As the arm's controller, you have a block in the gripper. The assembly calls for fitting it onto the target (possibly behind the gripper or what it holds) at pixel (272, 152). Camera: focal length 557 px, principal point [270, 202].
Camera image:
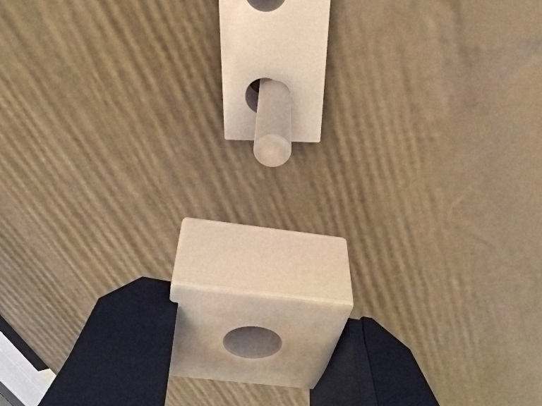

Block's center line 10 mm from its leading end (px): [252, 319]
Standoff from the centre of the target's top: 36 mm
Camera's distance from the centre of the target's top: 13.5 cm
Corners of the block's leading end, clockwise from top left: [181, 214], [349, 235], [313, 325], [173, 310]
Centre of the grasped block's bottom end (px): [254, 275]
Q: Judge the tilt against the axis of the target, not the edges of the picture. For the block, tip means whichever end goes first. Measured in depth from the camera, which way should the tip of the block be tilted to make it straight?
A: Away from the camera
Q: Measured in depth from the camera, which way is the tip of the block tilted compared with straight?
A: Toward the camera
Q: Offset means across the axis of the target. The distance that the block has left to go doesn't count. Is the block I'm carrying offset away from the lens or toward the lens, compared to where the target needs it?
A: It's offset away from the lens.
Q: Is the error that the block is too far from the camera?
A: Yes
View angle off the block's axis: 52°
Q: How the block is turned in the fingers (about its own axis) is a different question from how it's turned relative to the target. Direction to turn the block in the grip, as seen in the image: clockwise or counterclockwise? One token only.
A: clockwise
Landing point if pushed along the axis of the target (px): [260, 179]
